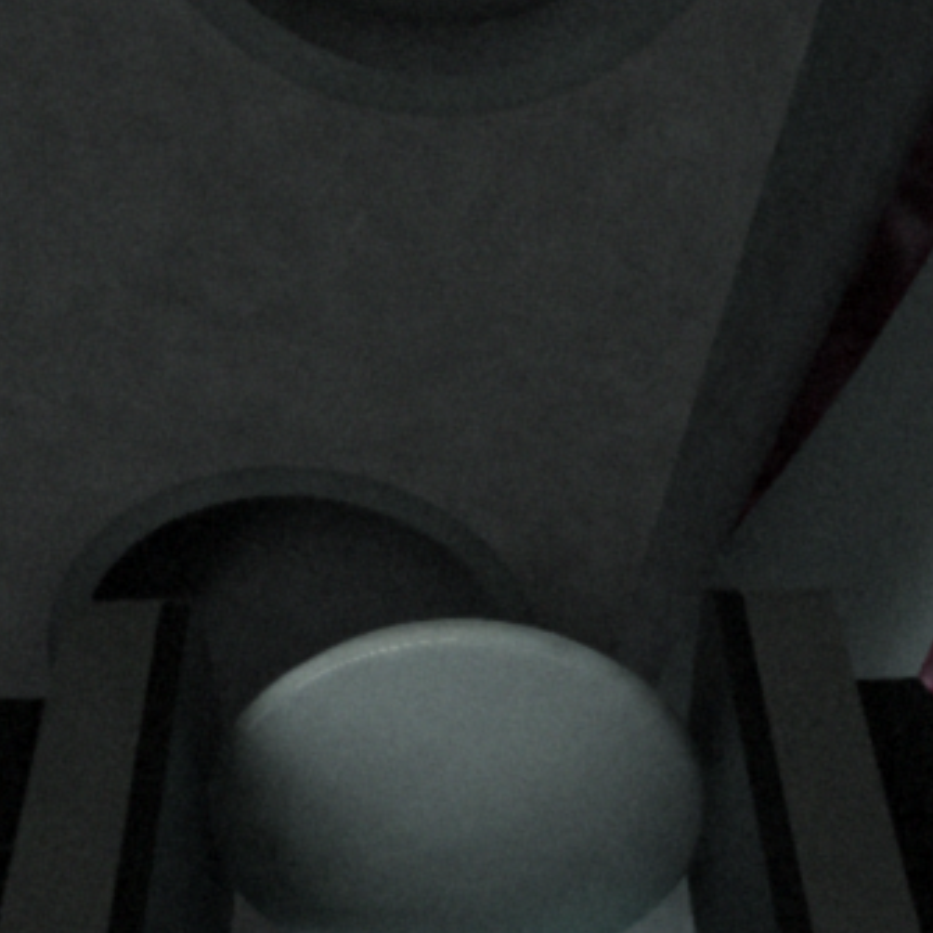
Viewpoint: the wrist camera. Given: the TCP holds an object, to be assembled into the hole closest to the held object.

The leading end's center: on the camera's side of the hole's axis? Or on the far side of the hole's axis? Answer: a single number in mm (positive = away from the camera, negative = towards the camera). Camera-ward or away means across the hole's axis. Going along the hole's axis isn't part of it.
-10.1
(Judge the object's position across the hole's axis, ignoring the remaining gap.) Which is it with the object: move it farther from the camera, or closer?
Move it farther from the camera, 10.1 mm.
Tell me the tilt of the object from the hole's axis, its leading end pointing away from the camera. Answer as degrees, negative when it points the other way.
-1
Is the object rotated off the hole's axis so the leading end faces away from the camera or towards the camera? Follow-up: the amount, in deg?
Towards, 1°
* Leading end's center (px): x=457, y=735
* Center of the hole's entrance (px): x=298, y=671
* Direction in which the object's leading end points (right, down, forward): [-0.06, -0.75, 0.66]
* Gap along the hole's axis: 17.0 mm
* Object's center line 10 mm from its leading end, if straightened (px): x=462, y=854
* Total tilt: 1°
